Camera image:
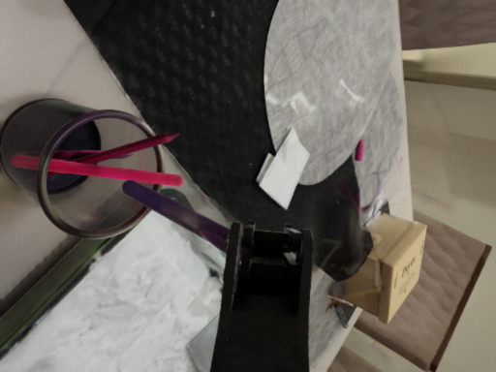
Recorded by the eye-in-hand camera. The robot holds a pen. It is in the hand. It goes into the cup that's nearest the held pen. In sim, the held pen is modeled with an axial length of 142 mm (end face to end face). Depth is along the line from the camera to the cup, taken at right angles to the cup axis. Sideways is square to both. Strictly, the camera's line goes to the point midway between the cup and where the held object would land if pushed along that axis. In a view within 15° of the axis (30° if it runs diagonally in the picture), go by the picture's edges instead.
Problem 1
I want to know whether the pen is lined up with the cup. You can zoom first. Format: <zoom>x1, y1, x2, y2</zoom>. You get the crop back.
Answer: <zoom>0, 30, 250, 280</zoom>
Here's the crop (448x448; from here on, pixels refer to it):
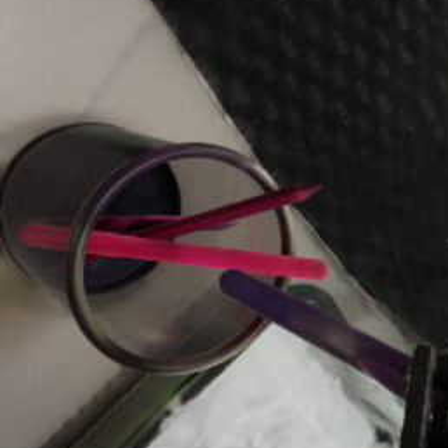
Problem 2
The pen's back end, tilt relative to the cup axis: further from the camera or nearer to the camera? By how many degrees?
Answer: Nearer, 0.6°
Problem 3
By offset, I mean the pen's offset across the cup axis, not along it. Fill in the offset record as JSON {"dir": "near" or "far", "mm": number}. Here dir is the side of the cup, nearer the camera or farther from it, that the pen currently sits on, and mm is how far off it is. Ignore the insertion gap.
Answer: {"dir": "far", "mm": 7.9}
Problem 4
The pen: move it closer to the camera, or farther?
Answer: Closer
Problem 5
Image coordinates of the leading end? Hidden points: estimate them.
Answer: (228, 280)
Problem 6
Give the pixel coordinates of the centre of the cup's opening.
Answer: (197, 264)
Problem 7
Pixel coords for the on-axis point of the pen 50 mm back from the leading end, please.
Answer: (306, 322)
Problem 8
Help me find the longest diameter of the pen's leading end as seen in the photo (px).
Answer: 27 px
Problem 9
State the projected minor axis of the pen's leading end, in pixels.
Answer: 22 px
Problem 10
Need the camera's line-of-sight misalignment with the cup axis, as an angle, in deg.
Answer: 33.1°
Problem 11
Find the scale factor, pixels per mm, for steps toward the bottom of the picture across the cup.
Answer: 2.6
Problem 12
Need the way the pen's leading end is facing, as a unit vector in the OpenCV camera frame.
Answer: [-0.72, -0.28, 0.63]
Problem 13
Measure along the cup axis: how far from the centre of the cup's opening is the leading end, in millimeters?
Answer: 10.7 mm
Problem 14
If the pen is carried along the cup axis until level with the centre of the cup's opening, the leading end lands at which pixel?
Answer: (213, 272)
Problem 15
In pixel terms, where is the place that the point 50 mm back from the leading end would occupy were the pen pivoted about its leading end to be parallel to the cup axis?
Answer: (307, 322)
